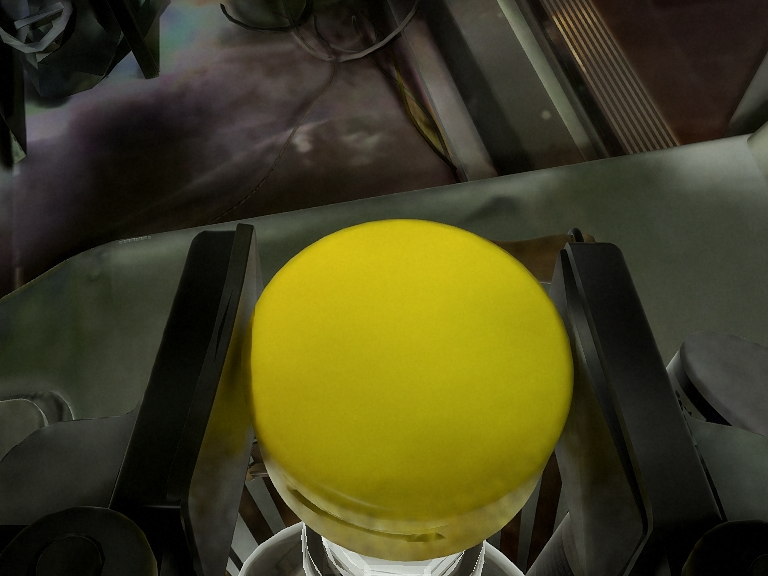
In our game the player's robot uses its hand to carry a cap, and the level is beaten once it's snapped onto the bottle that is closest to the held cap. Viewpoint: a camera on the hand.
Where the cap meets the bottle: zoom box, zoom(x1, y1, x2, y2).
zoom(190, 166, 600, 576)
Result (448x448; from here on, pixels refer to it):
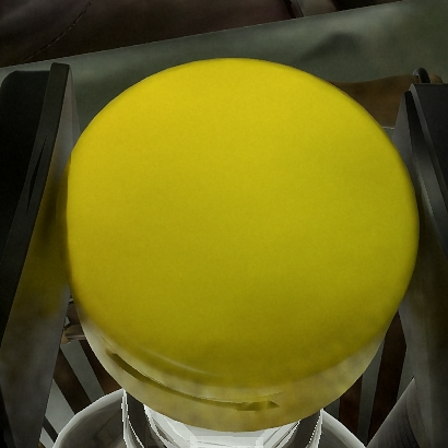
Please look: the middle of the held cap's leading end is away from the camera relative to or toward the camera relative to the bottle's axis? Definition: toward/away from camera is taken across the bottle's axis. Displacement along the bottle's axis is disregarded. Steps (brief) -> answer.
Lower end at [232, 269], bottle at [226, 359]
Gap along the axis ≈ 53.3 mm
Pushed straight on, it lands at [217, 406]
Its miss has a component of 47.5 px toward the camera
Scale that way ≈ 6.2 px/mm
Offset = 47.5 / 6.2 = 7.7 mm
So: toward
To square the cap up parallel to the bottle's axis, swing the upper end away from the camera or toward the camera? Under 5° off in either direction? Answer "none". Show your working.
Lower end at [232, 269]
10 mm back along its center line: [236, 230]
If it were straight, that would be at [237, 228]
The difference has a component of 1.7 px toward the camera
At about 9.15 px/mm, that's 1.7 / 9.15 = 0.2 mm
Its upper end leans asin(0.2 / 10) = 1° that way, so its lower end points away from the camera
So: none
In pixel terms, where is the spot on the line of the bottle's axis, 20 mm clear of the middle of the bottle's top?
[232, 314]
